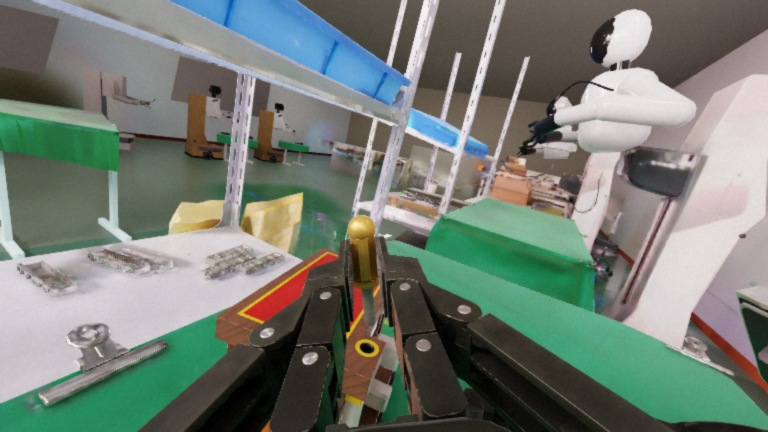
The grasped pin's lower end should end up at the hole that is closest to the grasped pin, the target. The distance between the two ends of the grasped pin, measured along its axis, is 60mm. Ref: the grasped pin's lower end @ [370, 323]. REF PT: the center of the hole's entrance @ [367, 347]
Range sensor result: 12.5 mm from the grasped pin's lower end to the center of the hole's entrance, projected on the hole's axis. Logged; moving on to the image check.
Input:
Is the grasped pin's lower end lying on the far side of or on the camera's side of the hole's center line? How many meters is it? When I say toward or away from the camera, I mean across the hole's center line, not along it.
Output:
Far side, 0.0032 m
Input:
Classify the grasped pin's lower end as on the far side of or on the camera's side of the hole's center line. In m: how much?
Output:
Far side, 0.0032 m
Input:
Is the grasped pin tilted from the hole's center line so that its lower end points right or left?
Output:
Right
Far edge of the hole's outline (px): [368, 343]
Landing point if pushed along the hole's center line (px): [365, 343]
